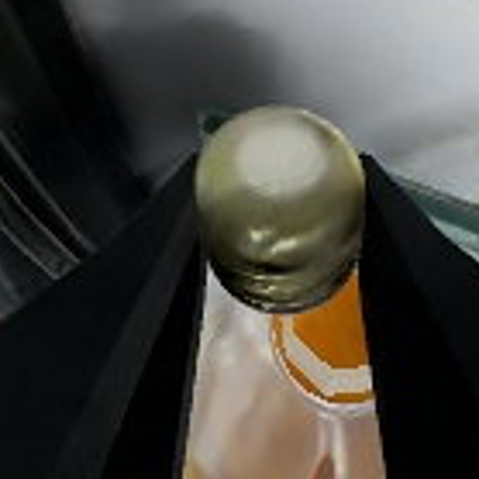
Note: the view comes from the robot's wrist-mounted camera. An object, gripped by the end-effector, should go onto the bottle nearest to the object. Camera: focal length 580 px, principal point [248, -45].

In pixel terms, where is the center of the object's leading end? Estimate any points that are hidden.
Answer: [281, 225]
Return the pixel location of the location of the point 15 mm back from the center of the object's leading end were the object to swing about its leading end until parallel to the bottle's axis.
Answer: [281, 191]
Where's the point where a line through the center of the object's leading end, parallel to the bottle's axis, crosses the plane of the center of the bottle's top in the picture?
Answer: [281, 235]
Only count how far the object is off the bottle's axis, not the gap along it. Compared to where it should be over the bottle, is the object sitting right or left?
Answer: left
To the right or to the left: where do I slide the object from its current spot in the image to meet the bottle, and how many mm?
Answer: To the right, 13 mm
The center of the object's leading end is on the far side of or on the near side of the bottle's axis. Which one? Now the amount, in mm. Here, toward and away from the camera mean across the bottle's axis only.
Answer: far side, 8 mm
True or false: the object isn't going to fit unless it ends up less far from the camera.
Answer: True
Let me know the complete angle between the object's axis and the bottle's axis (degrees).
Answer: 1°
